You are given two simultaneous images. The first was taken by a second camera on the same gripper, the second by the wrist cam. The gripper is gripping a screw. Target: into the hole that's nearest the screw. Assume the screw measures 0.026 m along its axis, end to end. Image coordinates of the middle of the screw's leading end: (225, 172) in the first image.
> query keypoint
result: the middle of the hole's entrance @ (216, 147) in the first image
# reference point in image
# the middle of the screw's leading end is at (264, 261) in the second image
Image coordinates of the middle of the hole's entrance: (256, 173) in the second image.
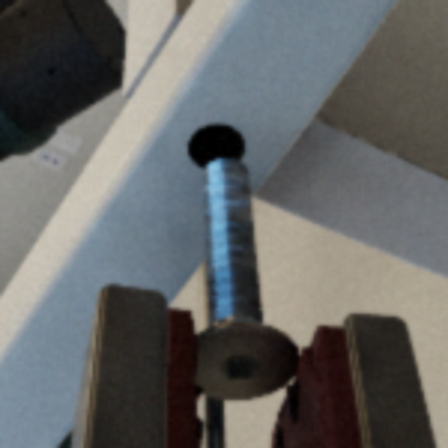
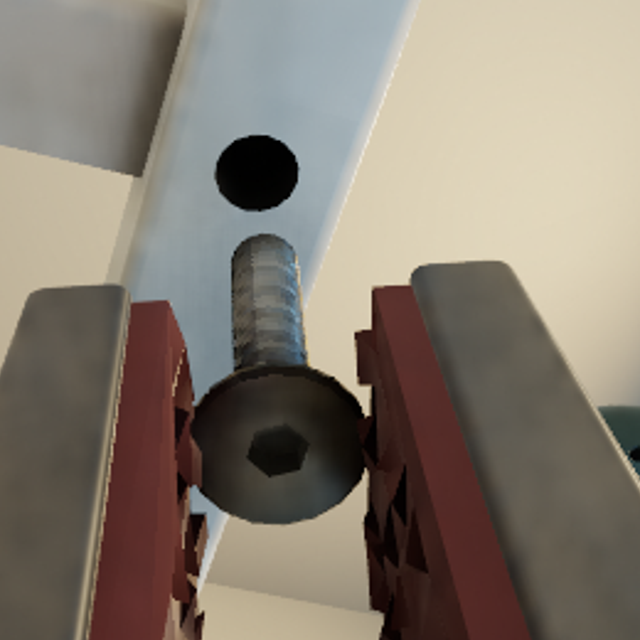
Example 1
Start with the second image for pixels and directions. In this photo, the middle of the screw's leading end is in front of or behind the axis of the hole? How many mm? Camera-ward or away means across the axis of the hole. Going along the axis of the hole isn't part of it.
3 mm behind
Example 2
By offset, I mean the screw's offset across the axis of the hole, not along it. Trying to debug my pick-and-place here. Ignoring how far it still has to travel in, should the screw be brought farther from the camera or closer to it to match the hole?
Closer
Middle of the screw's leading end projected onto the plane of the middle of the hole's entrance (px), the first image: (221, 127)
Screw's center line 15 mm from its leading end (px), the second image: (271, 359)
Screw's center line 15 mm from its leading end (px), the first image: (232, 277)
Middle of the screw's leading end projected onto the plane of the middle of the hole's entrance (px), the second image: (258, 205)
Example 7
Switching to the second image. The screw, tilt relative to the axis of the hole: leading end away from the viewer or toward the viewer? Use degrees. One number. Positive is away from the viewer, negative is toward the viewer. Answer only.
6
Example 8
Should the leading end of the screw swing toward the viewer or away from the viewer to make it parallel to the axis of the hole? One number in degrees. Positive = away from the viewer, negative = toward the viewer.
-6
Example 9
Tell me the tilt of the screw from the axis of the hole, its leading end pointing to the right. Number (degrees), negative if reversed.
1
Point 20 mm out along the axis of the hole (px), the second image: (271, 312)
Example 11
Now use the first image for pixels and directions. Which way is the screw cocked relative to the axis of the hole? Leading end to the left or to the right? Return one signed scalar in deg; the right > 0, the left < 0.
1
